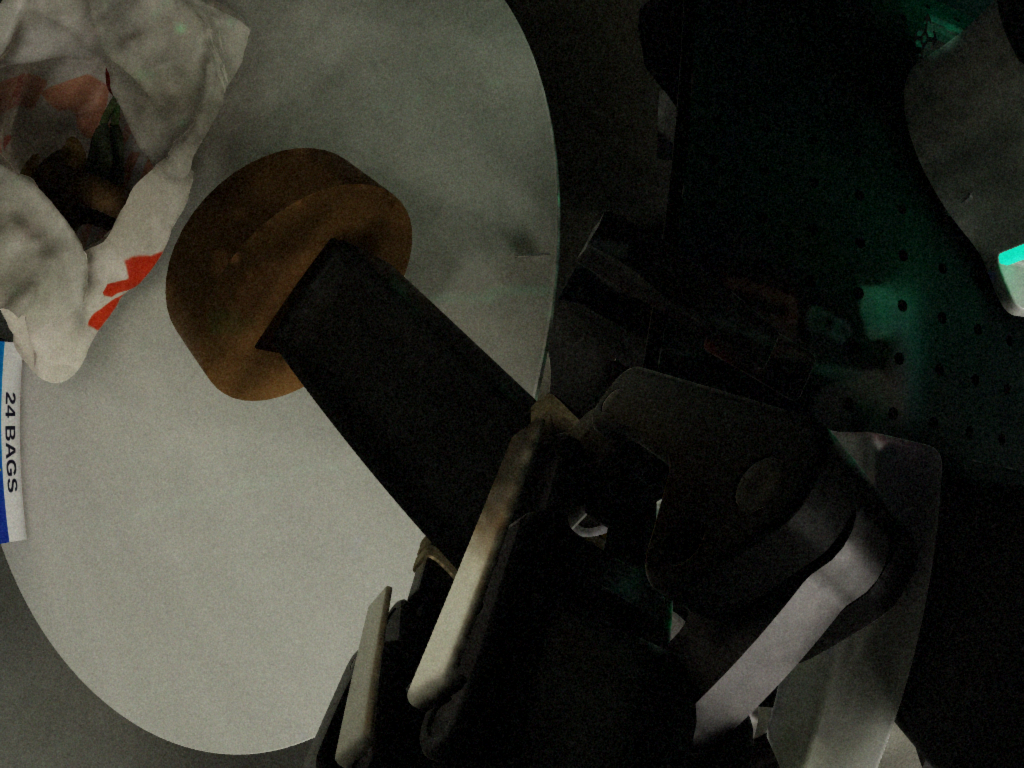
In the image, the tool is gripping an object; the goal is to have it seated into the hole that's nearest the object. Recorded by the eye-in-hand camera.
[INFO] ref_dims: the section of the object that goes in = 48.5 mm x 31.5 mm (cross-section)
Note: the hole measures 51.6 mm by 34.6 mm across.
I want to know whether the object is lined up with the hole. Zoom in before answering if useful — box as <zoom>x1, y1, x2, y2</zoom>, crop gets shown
<zoom>140, 160, 580, 600</zoom>
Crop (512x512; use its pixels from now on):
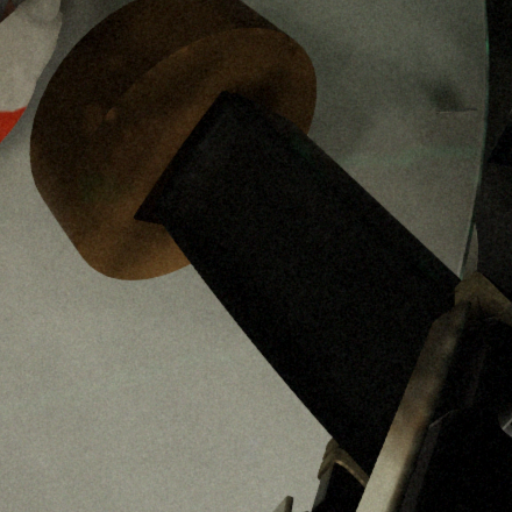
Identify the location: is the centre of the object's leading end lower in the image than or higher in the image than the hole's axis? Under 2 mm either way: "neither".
higher
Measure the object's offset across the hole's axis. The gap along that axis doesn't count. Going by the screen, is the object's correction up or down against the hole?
The correction is down on the screen.
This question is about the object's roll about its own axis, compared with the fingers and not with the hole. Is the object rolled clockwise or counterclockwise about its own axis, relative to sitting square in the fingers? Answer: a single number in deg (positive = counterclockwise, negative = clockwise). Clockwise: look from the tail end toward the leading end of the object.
-5.9
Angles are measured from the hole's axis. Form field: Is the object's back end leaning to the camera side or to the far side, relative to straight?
The back end leans 5.5° to the camera side.
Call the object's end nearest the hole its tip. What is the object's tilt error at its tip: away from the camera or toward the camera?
The tip is off by 5.5° away from the camera.
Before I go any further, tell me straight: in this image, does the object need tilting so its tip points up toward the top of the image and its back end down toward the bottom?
No
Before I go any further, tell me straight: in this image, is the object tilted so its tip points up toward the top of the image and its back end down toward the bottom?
Yes
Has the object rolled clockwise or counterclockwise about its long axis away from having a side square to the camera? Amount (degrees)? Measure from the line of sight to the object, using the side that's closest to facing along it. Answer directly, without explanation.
counterclockwise, 19.9°
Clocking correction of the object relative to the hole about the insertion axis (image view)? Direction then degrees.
CW 4.5 deg
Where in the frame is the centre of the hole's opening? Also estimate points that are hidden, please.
[205, 166]
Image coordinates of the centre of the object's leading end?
[218, 159]
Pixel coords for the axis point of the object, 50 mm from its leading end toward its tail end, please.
[305, 255]
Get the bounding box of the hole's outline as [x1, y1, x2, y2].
[131, 88, 274, 230]
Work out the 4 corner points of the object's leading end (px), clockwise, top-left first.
[227, 90], [283, 118], [213, 217], [151, 204]
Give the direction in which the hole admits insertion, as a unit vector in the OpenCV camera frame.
[-0.74, -0.64, 0.21]
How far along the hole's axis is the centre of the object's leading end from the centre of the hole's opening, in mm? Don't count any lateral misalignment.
2.1 mm
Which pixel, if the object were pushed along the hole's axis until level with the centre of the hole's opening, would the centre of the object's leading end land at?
[215, 156]
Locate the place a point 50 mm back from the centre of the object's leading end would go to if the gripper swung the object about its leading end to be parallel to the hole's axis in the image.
[316, 254]
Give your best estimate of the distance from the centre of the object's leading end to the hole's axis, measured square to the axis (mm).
4.8 mm
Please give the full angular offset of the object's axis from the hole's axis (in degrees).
6.3°
